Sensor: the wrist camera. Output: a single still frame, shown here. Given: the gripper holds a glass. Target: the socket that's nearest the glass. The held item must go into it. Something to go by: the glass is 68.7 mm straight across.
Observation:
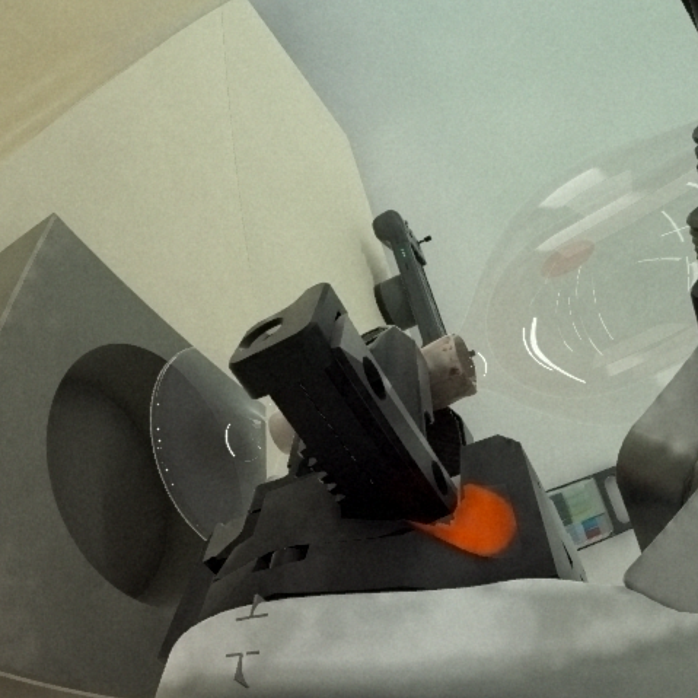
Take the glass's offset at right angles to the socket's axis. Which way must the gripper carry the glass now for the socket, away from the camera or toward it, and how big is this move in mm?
Toward the camera, 31.5 mm.
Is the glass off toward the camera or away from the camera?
away from the camera
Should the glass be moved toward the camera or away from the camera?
toward the camera
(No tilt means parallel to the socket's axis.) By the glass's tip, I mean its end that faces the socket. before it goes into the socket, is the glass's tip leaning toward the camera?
no
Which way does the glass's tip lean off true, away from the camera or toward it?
Away
